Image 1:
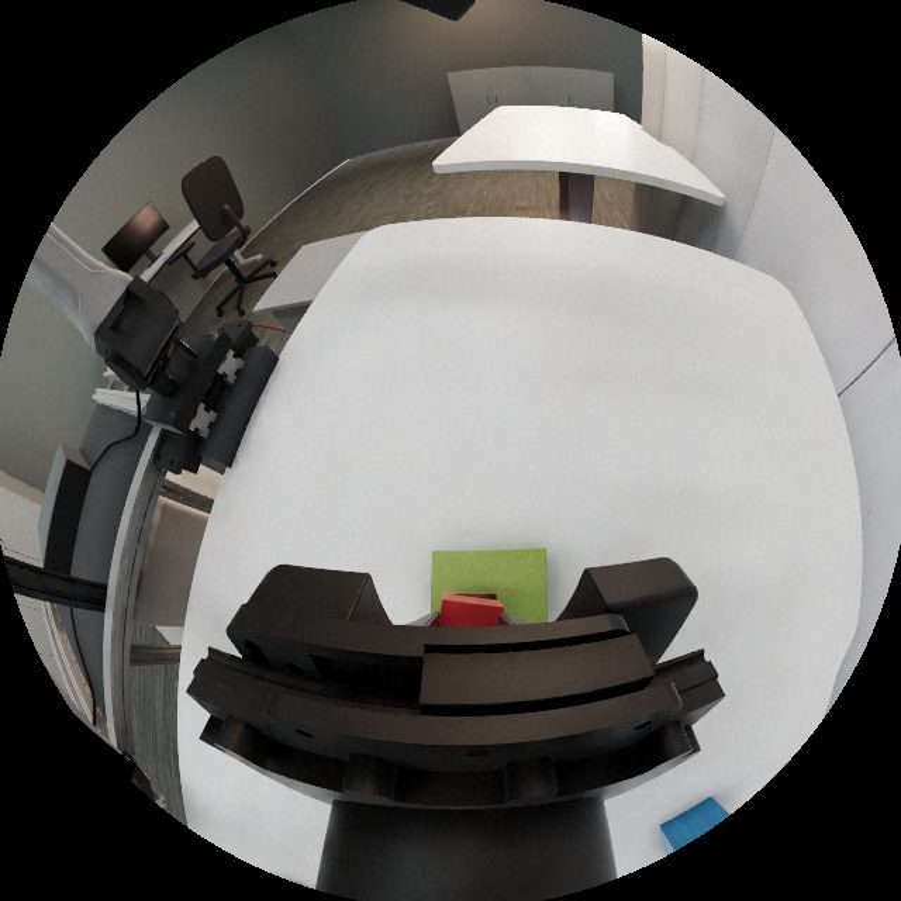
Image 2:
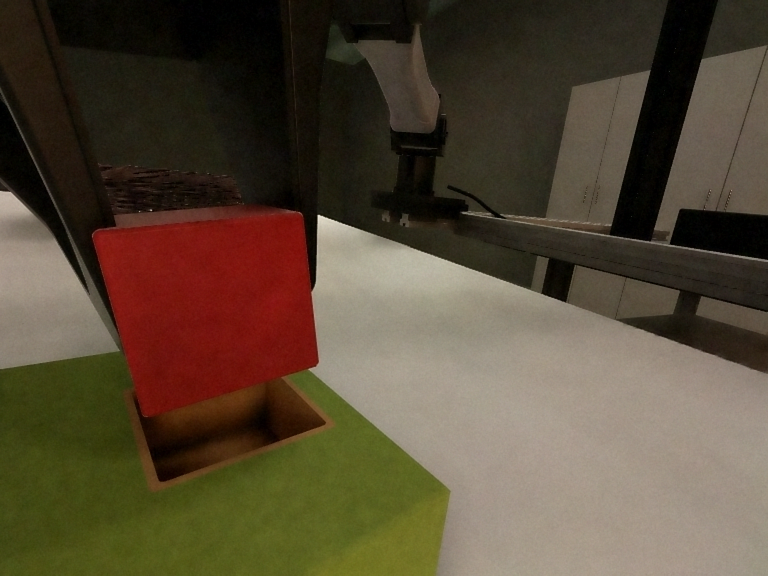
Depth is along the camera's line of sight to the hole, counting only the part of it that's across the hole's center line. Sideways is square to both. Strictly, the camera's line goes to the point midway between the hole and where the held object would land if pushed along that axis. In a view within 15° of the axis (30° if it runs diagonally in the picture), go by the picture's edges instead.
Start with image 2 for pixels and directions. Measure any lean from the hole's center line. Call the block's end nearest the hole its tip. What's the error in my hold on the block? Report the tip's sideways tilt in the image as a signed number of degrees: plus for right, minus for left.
9°
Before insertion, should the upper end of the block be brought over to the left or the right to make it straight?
right
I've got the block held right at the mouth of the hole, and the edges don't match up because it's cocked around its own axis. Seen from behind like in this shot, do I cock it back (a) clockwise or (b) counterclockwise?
b
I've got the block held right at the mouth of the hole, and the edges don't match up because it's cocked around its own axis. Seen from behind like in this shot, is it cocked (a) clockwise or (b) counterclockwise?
a
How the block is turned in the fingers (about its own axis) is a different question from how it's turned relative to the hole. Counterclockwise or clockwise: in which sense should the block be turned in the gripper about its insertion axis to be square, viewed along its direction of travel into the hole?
Counterclockwise
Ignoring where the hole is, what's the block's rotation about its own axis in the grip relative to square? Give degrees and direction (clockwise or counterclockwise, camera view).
8° clockwise
